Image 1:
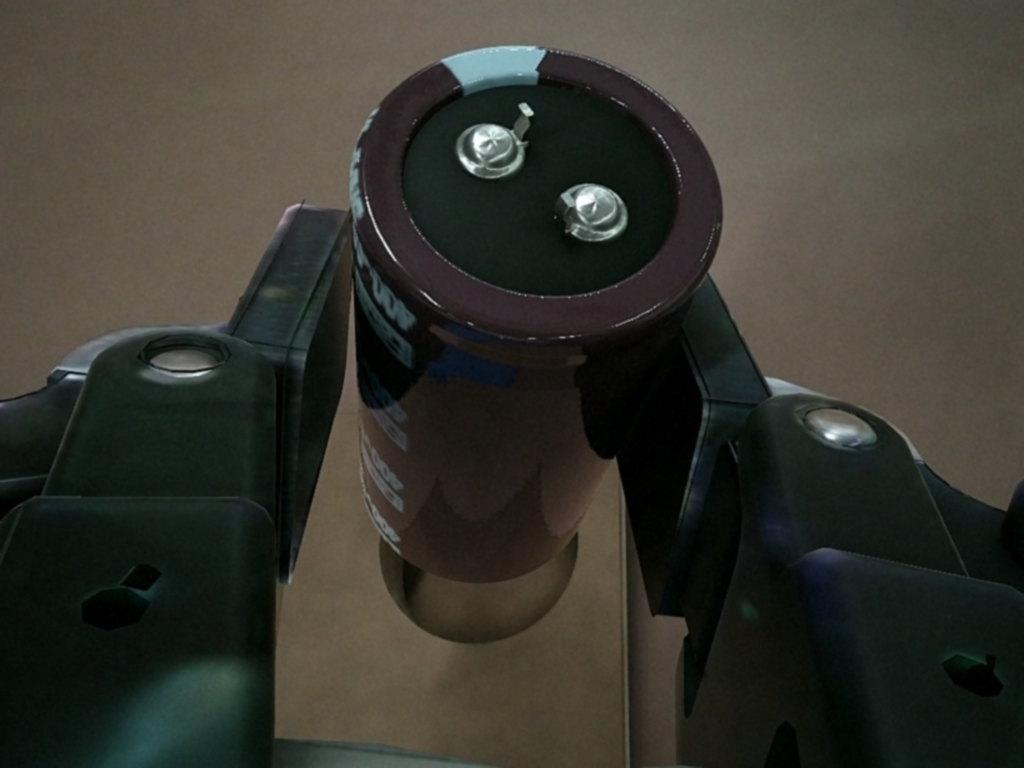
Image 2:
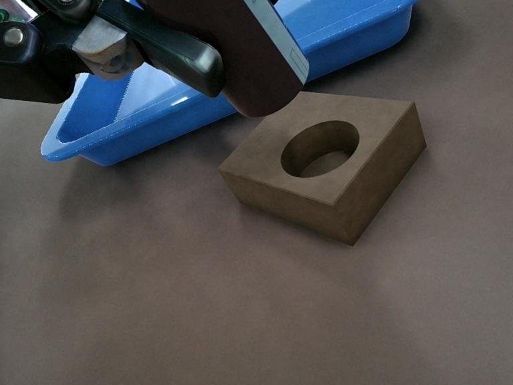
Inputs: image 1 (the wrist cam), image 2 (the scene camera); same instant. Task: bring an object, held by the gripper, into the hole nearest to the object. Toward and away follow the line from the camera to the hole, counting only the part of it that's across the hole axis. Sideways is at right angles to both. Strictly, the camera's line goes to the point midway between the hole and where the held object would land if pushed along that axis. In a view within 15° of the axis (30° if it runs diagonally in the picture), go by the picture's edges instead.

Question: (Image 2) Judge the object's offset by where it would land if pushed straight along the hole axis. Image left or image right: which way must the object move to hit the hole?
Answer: Image right
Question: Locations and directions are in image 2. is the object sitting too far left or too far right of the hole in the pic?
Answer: too far left
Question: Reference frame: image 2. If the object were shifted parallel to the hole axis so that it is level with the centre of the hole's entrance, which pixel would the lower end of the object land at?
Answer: (307, 157)
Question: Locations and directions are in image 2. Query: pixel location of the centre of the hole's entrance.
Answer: (318, 147)
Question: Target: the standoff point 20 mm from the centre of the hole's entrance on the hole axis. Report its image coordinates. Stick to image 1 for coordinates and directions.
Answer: (455, 503)
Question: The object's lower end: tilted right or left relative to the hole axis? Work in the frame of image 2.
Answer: right
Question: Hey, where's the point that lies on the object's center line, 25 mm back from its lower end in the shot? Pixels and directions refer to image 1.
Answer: (495, 385)
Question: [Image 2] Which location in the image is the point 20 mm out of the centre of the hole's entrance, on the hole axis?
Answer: (300, 108)
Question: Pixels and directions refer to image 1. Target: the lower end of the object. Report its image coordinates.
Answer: (476, 474)
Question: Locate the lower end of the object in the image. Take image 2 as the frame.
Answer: (271, 83)
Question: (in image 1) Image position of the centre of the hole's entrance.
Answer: (477, 541)
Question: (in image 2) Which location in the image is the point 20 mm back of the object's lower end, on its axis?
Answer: (240, 43)
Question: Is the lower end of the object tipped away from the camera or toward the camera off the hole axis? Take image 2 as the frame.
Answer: away
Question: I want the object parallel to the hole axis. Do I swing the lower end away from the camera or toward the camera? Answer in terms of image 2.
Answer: toward
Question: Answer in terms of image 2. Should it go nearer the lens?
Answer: No
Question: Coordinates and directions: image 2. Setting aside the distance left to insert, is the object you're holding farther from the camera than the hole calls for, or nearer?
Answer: Nearer
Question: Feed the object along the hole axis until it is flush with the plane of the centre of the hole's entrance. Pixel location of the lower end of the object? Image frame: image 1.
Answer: (512, 549)
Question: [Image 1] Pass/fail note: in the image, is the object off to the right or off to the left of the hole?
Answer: Off to the right
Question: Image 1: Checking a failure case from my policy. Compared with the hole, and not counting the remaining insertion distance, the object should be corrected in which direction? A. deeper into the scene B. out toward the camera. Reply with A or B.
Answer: A
